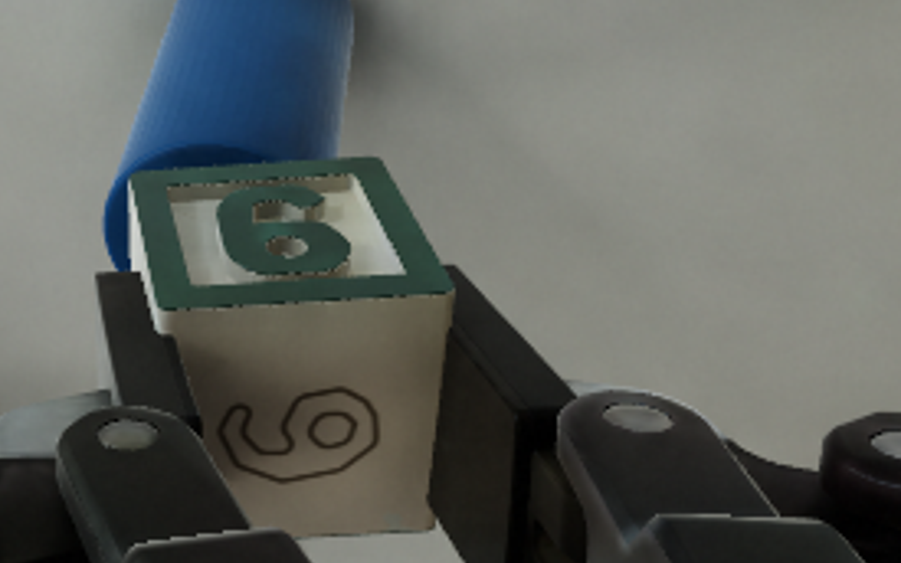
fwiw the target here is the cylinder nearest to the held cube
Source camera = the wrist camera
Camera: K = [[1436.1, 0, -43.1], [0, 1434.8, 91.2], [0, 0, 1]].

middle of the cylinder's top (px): [211, 240]
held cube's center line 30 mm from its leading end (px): [304, 425]
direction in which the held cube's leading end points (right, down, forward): [0.00, -0.41, 0.91]
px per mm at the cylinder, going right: 8.0
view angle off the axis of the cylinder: 37°
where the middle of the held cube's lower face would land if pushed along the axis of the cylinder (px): [257, 236]

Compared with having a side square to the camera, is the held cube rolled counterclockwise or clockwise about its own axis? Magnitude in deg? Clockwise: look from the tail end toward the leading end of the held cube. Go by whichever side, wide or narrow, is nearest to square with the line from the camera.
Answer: clockwise, 17°

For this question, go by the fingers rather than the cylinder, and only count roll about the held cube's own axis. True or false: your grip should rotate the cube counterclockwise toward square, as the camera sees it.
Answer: False

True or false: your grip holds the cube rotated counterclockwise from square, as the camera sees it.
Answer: True

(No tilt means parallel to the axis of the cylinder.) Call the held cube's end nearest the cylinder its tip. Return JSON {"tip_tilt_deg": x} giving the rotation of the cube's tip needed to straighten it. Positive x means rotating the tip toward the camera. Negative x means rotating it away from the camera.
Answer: {"tip_tilt_deg": 9}

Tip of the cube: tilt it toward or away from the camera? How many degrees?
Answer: Toward, 9°

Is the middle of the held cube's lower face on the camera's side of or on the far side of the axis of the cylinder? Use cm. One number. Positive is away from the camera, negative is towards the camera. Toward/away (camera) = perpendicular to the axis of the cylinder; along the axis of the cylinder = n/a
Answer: -0.22

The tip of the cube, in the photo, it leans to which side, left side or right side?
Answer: left
